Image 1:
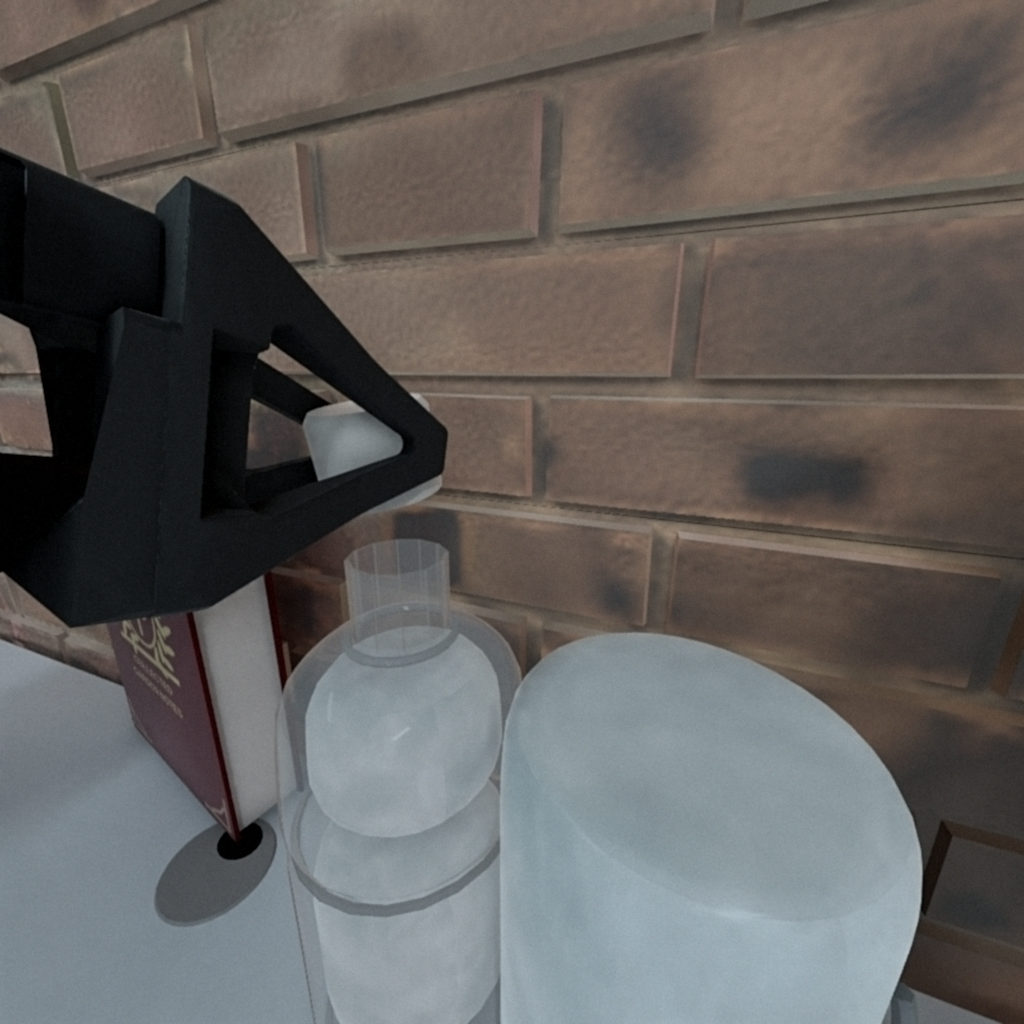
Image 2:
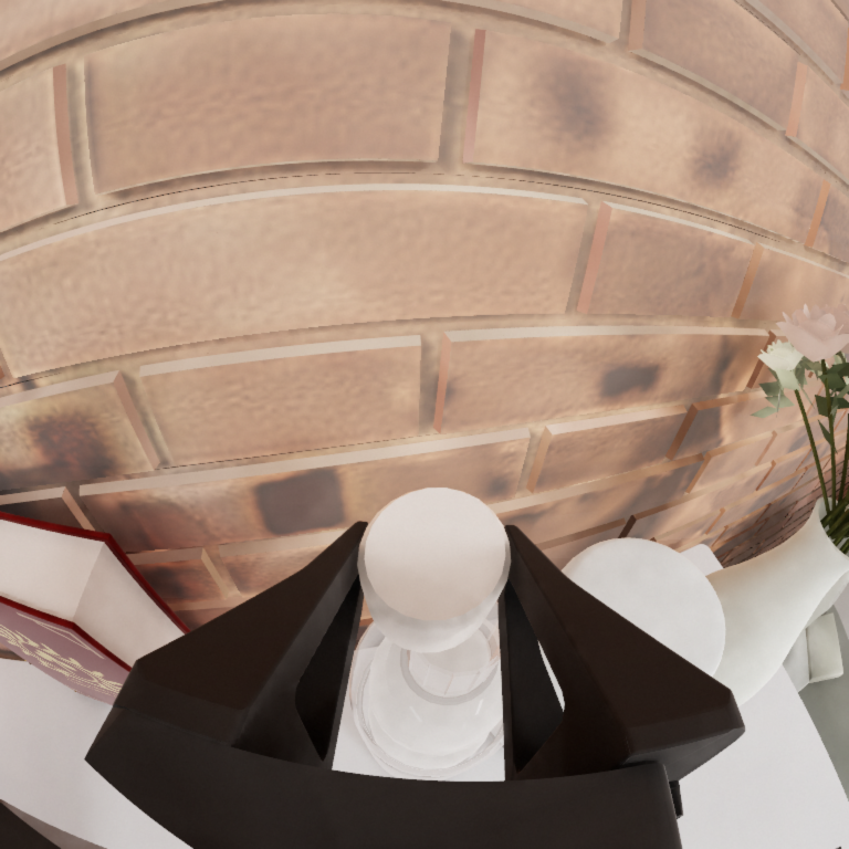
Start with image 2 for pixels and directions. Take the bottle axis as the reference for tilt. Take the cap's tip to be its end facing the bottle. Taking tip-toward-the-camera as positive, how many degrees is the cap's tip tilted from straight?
-10 degrees

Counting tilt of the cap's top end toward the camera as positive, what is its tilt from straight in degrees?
10°

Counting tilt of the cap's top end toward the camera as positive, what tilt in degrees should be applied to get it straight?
-10°

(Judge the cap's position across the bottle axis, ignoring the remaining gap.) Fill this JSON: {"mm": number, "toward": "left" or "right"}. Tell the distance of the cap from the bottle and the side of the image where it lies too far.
{"mm": 11.3, "toward": "left"}

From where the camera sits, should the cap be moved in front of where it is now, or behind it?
in front
